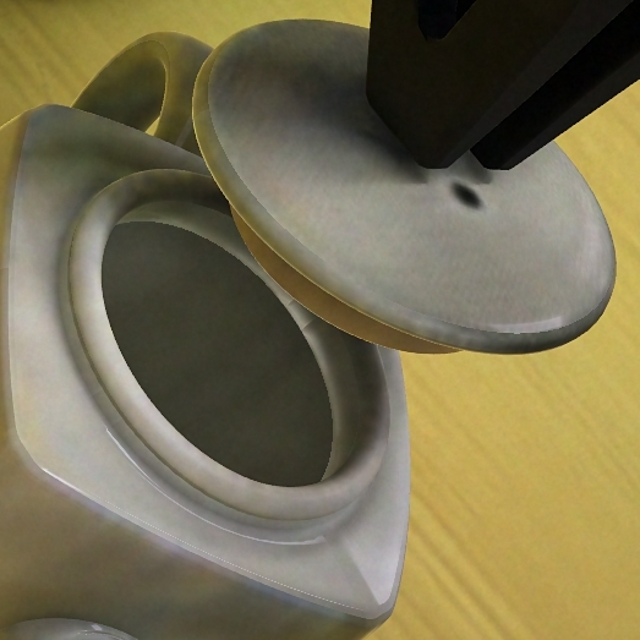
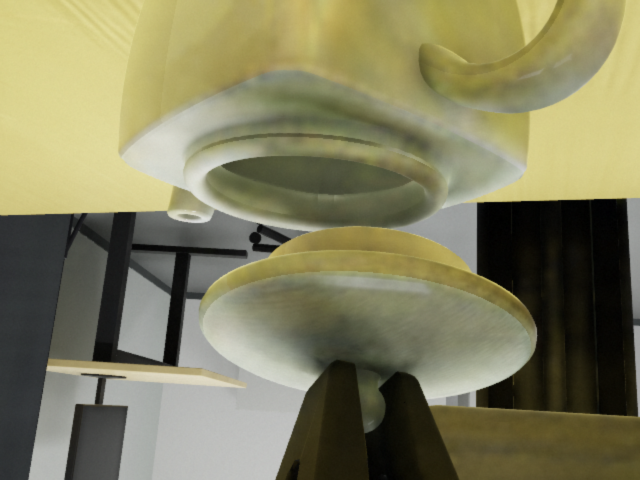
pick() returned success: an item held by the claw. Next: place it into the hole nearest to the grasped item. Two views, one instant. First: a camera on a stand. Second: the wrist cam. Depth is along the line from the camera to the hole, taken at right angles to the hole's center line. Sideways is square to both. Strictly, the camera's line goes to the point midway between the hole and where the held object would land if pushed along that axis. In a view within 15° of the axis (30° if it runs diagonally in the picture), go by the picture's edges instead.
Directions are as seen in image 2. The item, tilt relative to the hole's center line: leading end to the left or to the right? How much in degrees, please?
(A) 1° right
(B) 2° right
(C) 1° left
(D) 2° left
B
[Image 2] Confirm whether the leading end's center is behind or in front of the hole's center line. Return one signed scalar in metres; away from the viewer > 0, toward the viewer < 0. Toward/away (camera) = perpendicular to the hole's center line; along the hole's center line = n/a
-0.0011
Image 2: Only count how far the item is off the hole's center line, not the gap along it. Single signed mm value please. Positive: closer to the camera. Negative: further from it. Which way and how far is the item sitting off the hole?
1.1
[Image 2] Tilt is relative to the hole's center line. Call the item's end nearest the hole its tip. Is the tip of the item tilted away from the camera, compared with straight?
Yes
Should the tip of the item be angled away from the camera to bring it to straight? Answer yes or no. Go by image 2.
no
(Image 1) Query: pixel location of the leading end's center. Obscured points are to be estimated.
[364, 247]
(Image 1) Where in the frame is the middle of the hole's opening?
[240, 334]
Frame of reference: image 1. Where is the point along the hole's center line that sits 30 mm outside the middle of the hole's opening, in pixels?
[401, 208]
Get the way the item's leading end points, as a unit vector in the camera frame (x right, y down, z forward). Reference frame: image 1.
[-0.40, 0.72, 0.56]
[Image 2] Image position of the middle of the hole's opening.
[314, 198]
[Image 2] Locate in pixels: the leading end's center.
[367, 280]
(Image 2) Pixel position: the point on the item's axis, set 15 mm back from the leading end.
[362, 360]
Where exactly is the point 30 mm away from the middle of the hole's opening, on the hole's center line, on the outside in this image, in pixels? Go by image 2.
[302, 364]
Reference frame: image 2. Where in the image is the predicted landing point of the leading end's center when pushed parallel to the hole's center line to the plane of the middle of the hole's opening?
[371, 200]
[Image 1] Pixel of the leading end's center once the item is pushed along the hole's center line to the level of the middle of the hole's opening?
[286, 308]
